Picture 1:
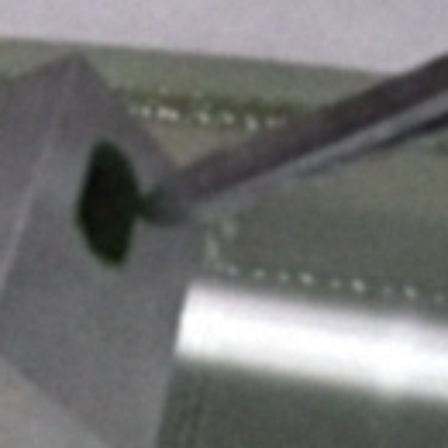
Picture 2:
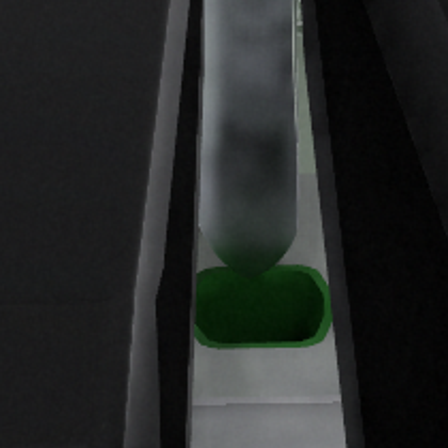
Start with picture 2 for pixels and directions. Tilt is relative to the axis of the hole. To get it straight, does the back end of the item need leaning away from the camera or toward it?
Away from the camera

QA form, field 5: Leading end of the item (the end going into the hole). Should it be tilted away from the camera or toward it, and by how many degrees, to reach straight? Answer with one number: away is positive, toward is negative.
-4.6°

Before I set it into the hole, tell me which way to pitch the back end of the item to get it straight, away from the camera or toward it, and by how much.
Away from the camera by 4.6°

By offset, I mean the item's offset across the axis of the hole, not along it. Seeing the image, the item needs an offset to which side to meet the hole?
The right

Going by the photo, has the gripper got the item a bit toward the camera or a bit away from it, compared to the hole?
A bit away from the camera, 2.5 mm.

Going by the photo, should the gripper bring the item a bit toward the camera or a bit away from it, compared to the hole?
A bit toward the camera, 2.5 mm.
